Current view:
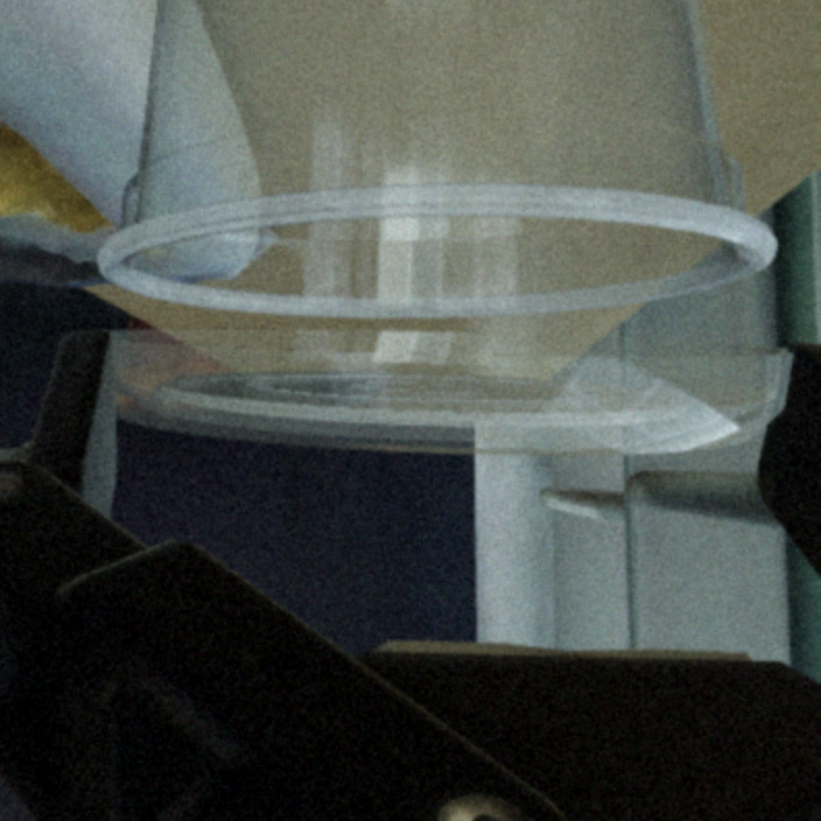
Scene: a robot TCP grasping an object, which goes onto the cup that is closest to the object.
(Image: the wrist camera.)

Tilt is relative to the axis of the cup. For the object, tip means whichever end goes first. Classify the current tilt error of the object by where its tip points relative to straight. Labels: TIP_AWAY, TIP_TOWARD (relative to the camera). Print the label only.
TIP_TOWARD
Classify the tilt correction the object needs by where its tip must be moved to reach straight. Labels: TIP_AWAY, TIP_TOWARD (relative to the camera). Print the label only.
TIP_AWAY
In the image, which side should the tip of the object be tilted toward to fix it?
Left
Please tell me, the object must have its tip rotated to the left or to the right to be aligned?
To the left.
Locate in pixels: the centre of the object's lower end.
[417, 339]
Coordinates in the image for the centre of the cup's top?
[417, 280]
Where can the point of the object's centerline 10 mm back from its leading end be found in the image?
[415, 408]
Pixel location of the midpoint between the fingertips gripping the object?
[425, 365]
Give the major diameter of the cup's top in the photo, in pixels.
678 px
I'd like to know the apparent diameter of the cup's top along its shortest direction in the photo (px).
106 px
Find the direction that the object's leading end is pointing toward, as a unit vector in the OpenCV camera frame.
[0.02, -1.00, -0.04]
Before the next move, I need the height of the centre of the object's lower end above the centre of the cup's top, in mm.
8.7 mm
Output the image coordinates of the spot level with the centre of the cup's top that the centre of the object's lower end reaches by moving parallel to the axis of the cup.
[417, 279]
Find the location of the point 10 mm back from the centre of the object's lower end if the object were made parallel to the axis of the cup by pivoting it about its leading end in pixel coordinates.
[417, 408]
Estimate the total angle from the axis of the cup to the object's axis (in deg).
8°
